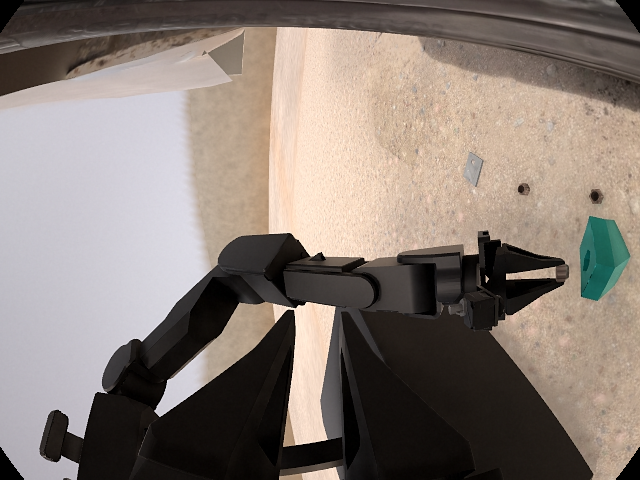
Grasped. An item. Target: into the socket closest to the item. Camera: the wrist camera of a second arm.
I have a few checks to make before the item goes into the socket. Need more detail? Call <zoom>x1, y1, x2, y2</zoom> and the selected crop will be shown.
<zoom>530, 230, 630, 330</zoom>
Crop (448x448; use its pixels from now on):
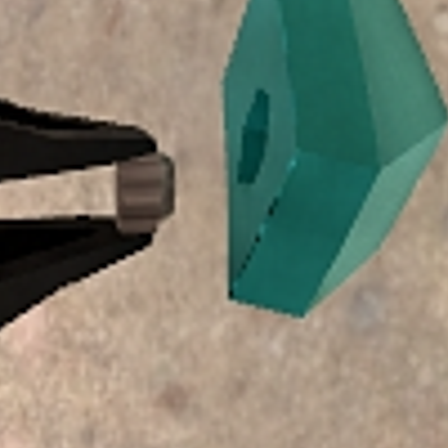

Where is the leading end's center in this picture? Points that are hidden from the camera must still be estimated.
(172, 186)

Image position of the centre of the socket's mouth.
(253, 140)

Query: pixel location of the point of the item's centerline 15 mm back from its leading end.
(118, 189)

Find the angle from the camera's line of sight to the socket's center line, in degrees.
74°

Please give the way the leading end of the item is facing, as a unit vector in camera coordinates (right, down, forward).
[0.68, -0.07, -0.73]

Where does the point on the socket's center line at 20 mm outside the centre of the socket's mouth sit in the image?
(186, 125)

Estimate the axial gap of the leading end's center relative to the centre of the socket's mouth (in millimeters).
20.1 mm

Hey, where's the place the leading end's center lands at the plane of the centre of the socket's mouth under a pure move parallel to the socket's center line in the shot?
(240, 202)

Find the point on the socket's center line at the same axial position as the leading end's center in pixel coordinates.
(185, 124)

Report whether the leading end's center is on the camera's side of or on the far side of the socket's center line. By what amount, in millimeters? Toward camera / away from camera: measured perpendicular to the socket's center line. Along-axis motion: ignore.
Unclear from this view: probably between 5.0 mm to the camera's side and 15.0 mm to the far side. A closer look or another angle would help.

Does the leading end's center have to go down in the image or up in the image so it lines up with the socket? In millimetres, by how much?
Up, 15.0 mm

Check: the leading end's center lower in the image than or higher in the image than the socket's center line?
Lower

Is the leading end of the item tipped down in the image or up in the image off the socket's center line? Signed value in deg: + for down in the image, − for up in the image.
-14
